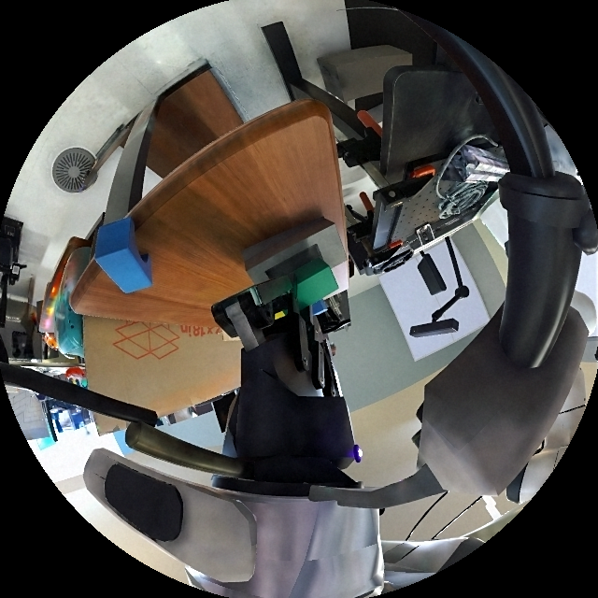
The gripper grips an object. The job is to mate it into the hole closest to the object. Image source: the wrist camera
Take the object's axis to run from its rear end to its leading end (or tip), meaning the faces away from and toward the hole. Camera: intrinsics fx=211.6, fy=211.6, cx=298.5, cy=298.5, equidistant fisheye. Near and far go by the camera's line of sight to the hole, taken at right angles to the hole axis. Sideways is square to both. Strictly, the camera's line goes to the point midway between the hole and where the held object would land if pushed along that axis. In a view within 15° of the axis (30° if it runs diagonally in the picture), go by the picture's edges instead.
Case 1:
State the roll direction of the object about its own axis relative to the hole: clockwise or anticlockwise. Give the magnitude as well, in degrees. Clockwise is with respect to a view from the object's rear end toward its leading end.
2° anticlockwise
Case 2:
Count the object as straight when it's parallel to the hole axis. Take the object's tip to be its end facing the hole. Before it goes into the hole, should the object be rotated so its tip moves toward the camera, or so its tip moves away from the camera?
It should be rotated so its tip moves toward the camera.
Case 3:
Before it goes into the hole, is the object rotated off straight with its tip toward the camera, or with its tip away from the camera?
It's rotated with its tip away from the camera.
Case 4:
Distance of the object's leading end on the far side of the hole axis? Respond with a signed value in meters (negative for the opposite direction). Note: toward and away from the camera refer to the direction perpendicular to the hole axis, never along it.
+0.013
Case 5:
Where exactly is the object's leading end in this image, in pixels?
(300, 281)
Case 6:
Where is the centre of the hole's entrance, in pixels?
(296, 268)
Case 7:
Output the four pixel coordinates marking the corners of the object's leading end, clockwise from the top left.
(269, 285), (319, 256), (329, 277), (282, 304)
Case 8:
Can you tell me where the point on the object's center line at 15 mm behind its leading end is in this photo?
(304, 287)
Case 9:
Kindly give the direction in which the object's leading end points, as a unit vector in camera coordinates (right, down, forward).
[-0.26, -0.47, 0.85]
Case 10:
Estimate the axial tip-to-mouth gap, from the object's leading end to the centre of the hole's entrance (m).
0.004
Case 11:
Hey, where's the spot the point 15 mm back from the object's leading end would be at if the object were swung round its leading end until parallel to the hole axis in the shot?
(304, 287)
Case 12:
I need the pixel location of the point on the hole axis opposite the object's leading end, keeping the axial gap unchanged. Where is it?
(297, 270)
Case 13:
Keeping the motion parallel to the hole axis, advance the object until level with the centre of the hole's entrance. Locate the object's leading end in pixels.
(299, 279)
